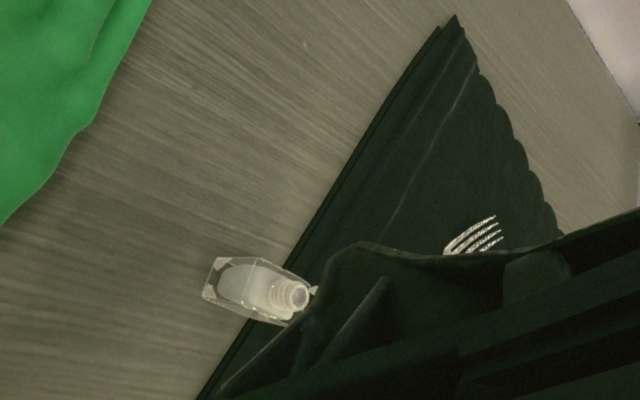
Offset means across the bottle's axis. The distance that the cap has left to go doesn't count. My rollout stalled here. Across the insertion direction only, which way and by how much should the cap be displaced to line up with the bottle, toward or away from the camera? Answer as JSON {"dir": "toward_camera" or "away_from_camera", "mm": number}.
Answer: {"dir": "toward_camera", "mm": 4}
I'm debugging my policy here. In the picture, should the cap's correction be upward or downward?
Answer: Downward
